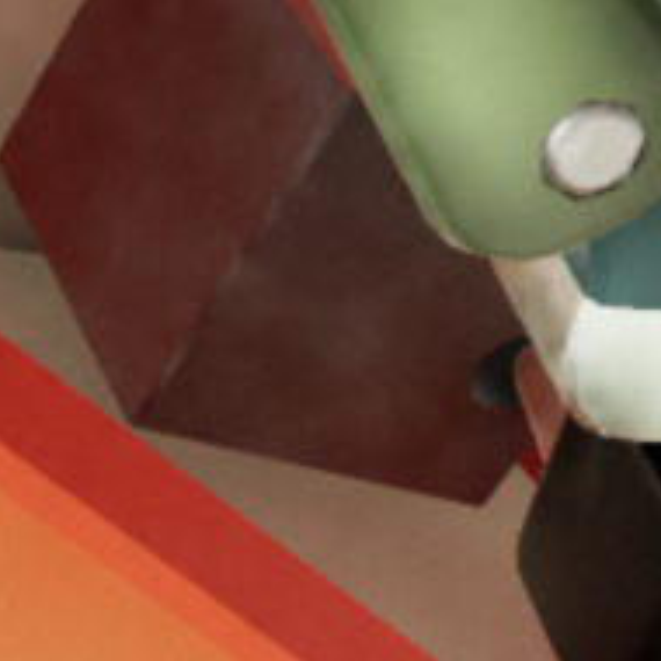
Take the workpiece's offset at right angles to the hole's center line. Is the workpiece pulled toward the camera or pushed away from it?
pulled
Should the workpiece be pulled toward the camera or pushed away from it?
pushed
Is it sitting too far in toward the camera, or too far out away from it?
Too far in toward the camera
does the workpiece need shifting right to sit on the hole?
no
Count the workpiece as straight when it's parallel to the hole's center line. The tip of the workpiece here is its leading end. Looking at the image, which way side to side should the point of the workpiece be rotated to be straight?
Left
